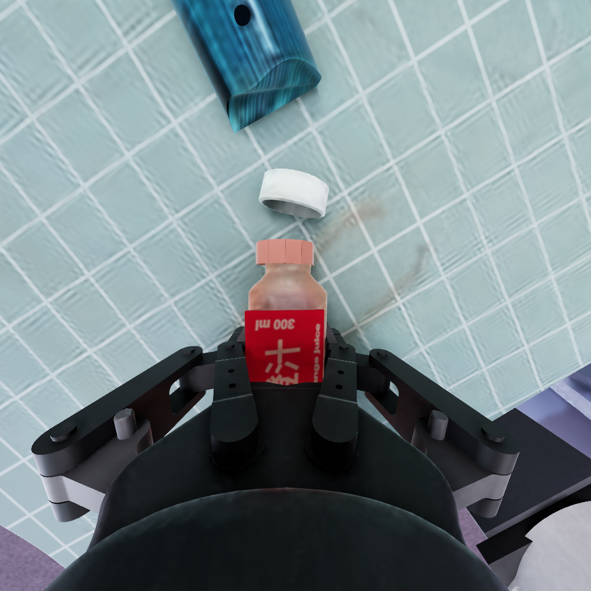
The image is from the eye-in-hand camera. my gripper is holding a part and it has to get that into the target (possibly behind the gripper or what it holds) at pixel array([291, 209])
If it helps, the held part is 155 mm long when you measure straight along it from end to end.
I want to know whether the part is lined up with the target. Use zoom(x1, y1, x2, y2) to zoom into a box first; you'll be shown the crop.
zoom(110, 140, 400, 430)
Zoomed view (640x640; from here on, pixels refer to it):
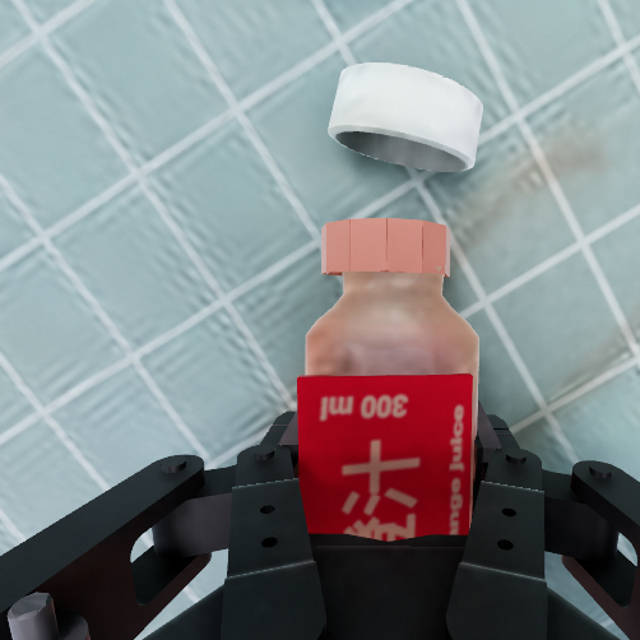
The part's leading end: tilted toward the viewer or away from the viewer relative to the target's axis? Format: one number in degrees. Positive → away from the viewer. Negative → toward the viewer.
+6
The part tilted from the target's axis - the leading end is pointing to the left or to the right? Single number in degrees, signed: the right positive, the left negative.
-10
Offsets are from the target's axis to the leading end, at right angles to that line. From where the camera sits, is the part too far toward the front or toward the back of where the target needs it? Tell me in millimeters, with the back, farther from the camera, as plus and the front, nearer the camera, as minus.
-5.0 mm
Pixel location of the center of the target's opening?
x=401, y=153
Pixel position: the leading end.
x=386, y=229
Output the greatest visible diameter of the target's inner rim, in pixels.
132 px
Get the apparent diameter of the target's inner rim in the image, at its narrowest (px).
27 px
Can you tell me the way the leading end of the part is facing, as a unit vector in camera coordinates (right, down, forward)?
[0.02, -1.00, -0.09]
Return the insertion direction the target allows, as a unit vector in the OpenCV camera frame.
[0.20, -0.96, -0.18]
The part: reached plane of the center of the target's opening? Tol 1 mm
No
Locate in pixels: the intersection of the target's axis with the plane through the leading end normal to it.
x=386, y=229
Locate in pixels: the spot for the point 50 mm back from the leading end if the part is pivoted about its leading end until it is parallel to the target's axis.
x=354, y=395
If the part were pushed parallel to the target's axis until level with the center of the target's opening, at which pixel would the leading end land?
x=401, y=149
